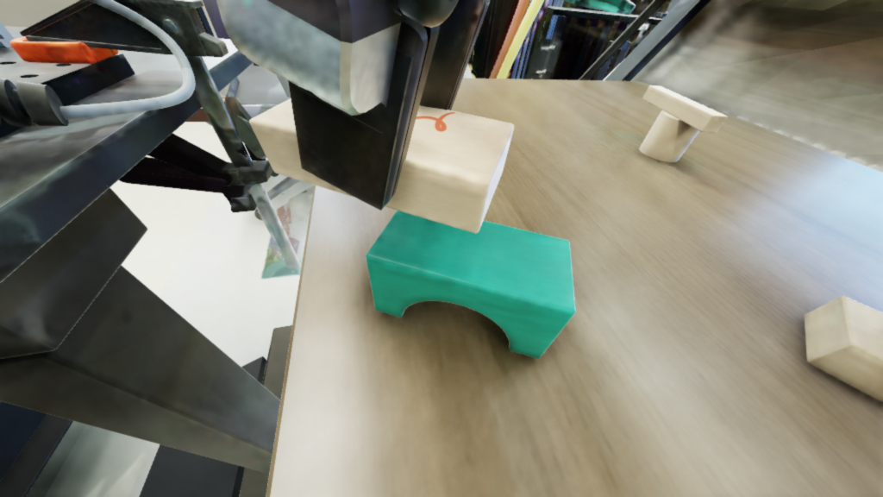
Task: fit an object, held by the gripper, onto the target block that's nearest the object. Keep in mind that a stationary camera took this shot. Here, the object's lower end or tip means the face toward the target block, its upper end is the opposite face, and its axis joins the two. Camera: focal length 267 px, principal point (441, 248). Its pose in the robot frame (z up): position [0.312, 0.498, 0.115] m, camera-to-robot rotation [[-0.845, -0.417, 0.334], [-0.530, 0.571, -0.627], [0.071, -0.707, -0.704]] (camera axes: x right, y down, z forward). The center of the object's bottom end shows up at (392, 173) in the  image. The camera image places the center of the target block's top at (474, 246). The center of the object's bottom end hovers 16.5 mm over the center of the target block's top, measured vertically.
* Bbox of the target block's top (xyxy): [362, 199, 578, 314]
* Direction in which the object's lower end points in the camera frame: [-0.05, 0.64, 0.77]
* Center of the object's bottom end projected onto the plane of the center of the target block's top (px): (395, 217)

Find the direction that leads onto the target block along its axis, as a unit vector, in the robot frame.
[0.00, 0.00, -1.00]

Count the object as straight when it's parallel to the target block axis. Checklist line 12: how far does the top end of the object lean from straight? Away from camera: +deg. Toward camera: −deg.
-5°

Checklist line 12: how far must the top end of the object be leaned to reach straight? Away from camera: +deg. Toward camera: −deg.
5°

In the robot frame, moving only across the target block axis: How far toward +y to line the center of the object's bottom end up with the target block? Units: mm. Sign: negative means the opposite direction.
-3.3

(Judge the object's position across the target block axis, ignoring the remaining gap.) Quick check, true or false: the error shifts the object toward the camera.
False

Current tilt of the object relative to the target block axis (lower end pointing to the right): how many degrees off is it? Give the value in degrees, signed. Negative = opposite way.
+1

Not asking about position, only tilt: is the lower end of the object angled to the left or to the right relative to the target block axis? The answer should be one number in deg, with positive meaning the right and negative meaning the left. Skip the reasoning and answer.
+1

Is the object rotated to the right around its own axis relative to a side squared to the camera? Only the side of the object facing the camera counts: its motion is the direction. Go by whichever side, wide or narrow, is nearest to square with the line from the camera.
No

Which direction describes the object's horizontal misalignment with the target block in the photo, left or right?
Left

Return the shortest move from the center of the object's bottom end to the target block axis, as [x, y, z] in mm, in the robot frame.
[-28.5, -3.3, 0.0]

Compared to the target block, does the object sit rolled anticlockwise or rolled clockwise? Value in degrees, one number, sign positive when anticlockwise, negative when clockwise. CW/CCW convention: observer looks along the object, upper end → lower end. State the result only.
-4

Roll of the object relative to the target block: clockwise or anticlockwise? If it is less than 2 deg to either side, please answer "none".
Clockwise

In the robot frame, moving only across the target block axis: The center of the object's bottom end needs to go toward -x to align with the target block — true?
Yes

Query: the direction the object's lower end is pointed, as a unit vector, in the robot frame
[0.03, -0.09, -1.00]
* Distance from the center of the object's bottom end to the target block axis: 28.7 mm
